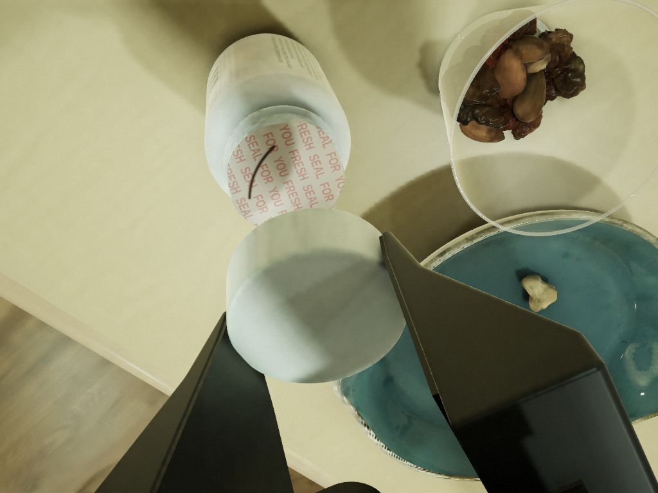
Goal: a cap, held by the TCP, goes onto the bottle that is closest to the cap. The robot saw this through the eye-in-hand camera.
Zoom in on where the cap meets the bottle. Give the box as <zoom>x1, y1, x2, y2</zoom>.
<zoom>160, 20, 530, 390</zoom>
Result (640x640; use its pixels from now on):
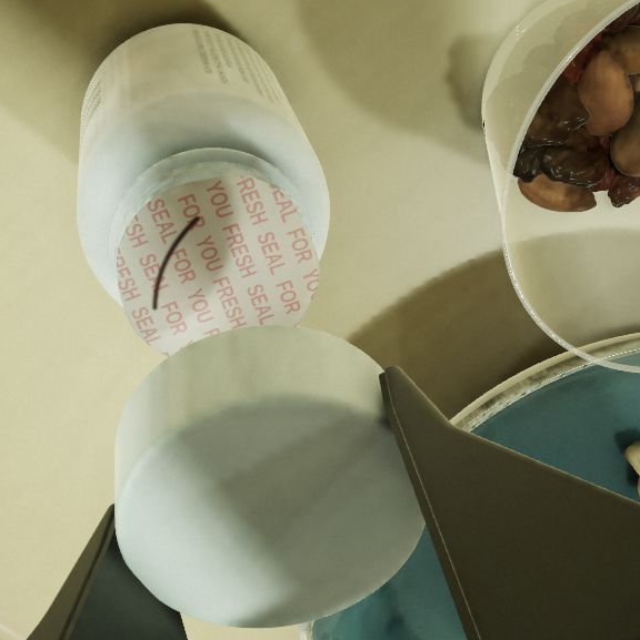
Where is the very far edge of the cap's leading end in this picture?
(286, 548)
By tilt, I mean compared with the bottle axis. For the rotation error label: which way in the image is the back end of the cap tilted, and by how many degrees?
Left, 2°
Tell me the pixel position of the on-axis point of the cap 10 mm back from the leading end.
(269, 490)
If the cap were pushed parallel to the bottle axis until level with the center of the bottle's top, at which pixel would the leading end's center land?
(234, 323)
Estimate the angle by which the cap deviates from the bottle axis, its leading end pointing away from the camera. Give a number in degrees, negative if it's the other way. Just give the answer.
-4
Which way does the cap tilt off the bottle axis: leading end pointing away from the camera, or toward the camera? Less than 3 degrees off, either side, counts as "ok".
Toward
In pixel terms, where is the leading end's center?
(262, 447)
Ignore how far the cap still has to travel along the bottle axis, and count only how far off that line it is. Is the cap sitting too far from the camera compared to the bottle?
Yes
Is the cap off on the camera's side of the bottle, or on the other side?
the other side
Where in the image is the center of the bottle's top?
(221, 276)
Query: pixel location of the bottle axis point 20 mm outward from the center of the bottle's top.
(233, 329)
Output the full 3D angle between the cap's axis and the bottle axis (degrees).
5
